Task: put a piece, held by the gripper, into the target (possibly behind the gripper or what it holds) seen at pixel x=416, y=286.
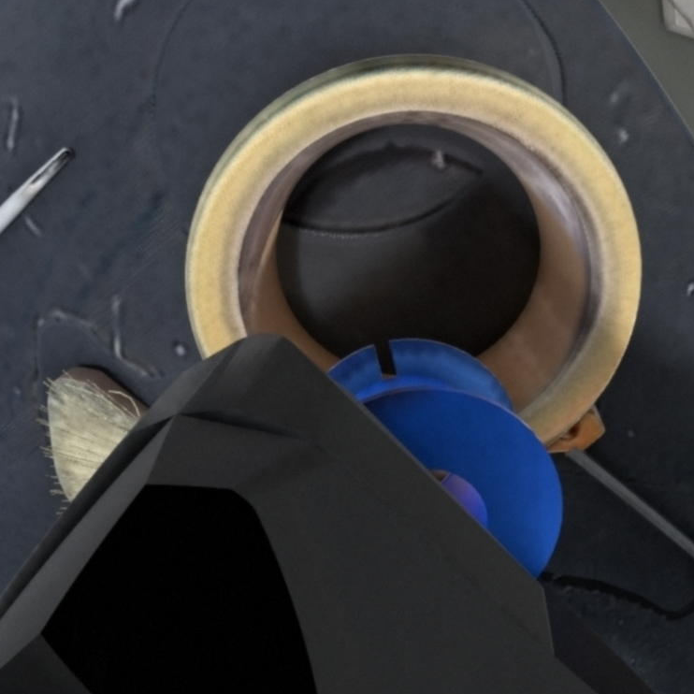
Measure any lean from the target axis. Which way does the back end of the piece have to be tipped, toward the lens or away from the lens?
Away from the lens
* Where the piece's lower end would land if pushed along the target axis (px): [406, 426]

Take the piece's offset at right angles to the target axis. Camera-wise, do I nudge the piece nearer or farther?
nearer

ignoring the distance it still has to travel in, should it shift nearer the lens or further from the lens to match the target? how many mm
nearer the lens, 34 mm
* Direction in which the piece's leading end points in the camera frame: [-0.08, -0.42, 0.90]
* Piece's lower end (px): [407, 448]
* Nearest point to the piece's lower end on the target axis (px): [418, 298]

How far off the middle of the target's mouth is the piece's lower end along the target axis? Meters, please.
Can't tell exactly when looking along the axis: probably 0.009 to 0.024 m. A side view would settle it.

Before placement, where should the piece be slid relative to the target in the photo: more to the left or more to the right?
It should be slid more to the right.

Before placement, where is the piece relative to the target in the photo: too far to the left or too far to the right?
It's too far to the left.
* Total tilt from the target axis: 4 degrees
